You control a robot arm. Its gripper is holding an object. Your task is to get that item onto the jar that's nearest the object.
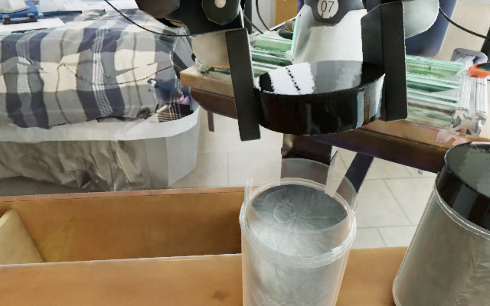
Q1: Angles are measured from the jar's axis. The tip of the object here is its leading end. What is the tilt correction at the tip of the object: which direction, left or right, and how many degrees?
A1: Left, 9°
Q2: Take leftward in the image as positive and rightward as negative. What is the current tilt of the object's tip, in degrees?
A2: -9°
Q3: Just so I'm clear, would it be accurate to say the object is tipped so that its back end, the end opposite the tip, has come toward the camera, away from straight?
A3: No
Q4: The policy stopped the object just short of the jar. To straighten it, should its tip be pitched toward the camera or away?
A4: Its tip should be pitched away from the camera.
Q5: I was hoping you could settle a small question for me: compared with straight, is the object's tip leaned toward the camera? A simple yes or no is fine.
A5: Yes
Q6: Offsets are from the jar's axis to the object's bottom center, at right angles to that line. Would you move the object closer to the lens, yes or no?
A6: Yes
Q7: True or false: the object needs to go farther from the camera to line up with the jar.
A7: False
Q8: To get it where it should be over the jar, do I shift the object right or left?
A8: left
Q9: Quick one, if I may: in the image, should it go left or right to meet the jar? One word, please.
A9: left
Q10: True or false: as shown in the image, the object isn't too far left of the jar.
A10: True
